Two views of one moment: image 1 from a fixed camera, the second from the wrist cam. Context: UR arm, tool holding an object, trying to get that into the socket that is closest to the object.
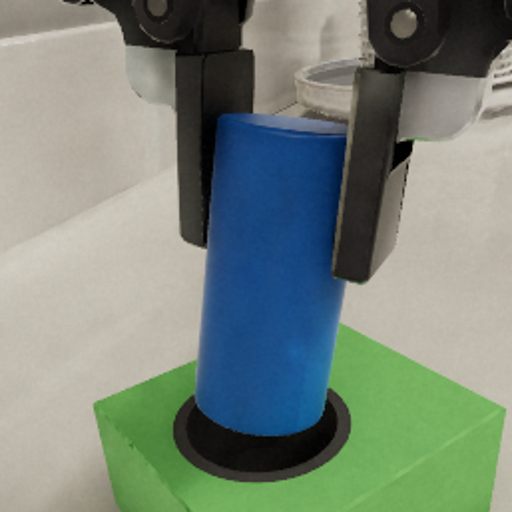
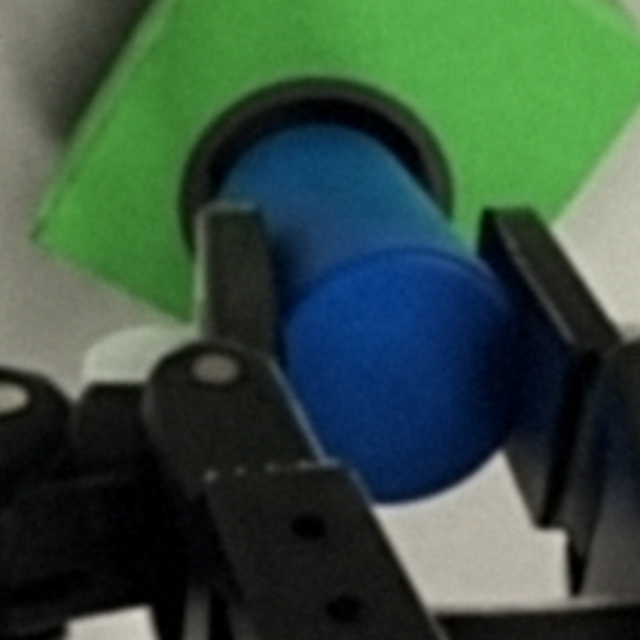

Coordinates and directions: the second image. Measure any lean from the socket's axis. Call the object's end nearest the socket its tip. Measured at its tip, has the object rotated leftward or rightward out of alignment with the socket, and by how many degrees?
Leftward, 8°
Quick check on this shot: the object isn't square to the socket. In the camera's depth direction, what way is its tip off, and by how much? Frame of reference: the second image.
Away from the camera, 9°
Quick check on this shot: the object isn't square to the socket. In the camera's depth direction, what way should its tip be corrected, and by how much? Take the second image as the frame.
Toward the camera, 9°
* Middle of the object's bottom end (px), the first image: (258, 401)
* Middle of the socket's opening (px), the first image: (261, 420)
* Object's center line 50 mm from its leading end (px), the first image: (287, 181)
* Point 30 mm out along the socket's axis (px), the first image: (253, 305)
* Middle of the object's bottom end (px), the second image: (315, 222)
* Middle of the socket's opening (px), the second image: (316, 207)
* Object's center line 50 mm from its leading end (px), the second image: (380, 347)
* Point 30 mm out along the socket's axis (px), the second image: (321, 305)
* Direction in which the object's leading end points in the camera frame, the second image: [0.00, -0.19, 0.98]
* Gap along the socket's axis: 5 mm
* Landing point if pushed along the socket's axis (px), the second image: (314, 207)
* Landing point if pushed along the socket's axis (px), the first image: (260, 419)
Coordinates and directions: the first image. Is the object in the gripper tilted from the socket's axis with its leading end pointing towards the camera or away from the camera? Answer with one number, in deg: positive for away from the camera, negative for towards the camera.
-6
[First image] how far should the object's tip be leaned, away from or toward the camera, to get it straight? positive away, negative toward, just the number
+6°
